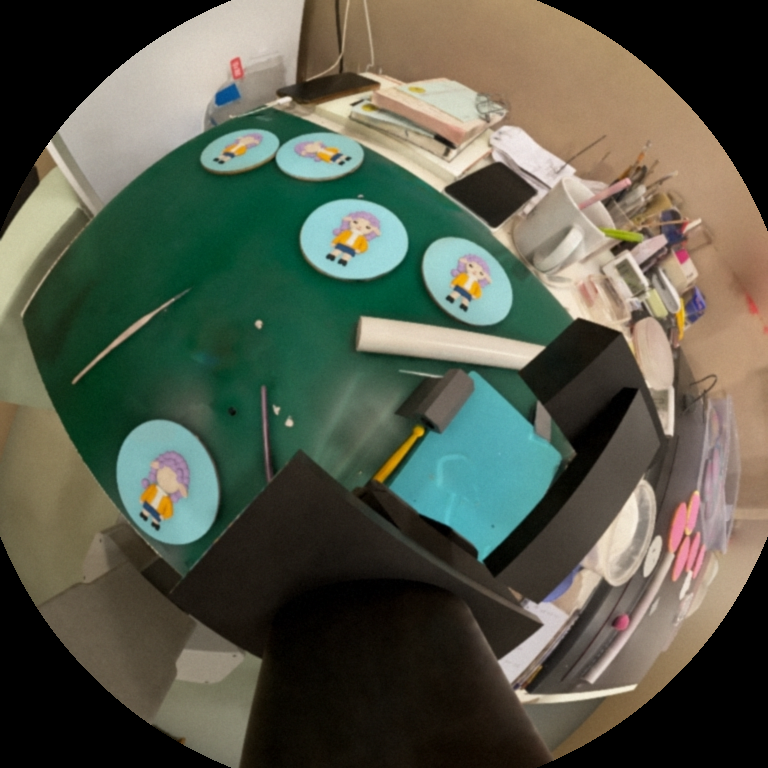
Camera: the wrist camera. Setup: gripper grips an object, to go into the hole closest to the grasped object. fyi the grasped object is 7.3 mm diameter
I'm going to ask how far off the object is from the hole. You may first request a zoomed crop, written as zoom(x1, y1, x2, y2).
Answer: zoom(370, 380, 470, 480)
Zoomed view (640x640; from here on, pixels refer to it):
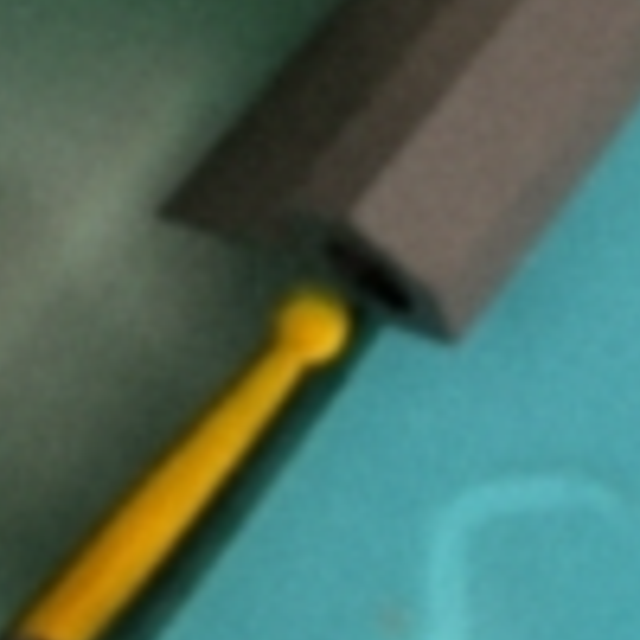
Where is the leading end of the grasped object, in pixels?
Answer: (332, 293)
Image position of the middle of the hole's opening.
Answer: (368, 276)
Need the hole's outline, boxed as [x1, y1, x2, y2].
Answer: [324, 239, 413, 313]
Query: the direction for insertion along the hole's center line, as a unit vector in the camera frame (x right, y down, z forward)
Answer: [0.65, -0.71, 0.28]
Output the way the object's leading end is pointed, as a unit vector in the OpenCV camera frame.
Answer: [0.64, -0.72, 0.27]
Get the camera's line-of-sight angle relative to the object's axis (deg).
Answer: 75.9
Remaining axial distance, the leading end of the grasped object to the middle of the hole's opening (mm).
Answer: 4.8 mm
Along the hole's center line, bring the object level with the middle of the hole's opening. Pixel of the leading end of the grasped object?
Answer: (363, 255)
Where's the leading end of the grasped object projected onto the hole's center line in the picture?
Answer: (338, 314)
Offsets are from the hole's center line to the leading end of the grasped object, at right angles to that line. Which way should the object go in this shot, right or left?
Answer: It should go right.
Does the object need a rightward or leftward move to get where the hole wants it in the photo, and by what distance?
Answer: Rightward, 1.7 mm
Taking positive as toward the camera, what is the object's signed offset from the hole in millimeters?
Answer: +4.5 mm
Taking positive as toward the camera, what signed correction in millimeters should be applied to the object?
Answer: -4.5 mm
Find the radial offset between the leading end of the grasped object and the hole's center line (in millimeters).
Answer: 4.8
